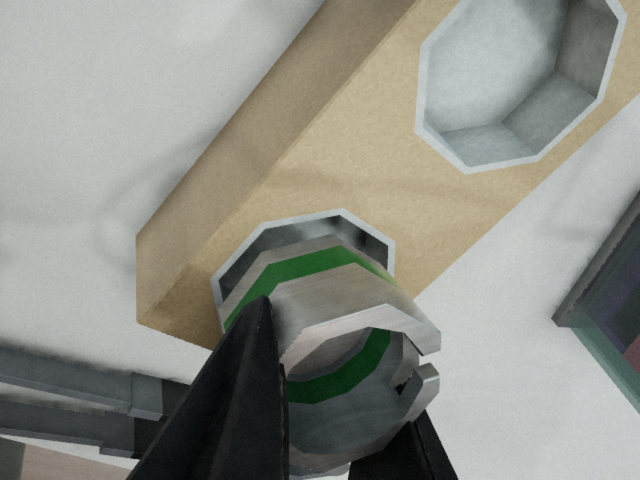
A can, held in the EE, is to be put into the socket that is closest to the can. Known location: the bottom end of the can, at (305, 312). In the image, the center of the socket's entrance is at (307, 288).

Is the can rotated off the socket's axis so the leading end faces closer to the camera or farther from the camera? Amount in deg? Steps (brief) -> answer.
Leading end at (305, 312)
30 mm back along its center line: (352, 394)
If it were straight, that would be at (338, 413)
The difference has a component of 10.5 px closer to the camera
At about 2.74 px/mm, that's 10.5 / 2.74 = 3.8 mm
Its rear end leans asin(3.8 / 30) = 7° that way, so its leading end points farther from the camera
Final answer: farther, 7°
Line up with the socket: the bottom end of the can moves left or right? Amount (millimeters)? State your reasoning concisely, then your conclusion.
Leading end at (305, 312), socket at (307, 288)
Gap along the axis ≈ 7.1 mm
Pushed straight in, it lands at (299, 293)
Its miss has a component of 9.7 px left
Scale that way ≈ 3.87 px/mm
Offset = 9.7 / 3.87 = 2.5 mm
Final answer: right, 2.5 mm
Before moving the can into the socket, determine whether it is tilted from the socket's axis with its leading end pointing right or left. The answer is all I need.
left
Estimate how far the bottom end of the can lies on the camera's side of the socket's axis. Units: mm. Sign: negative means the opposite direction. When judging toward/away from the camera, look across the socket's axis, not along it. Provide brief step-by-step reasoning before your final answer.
Leading end at (305, 312), socket at (307, 288)
Gap along the axis ≈ 7.1 mm
Pushed straight in, it lands at (299, 293)
Its miss has a component of 2.3 px farther from the camera
Scale that way ≈ 2.74 px/mm
Offset = 2.3 / 2.74 = 0.8 mm
Final answer: -0.8
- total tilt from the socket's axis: 11°
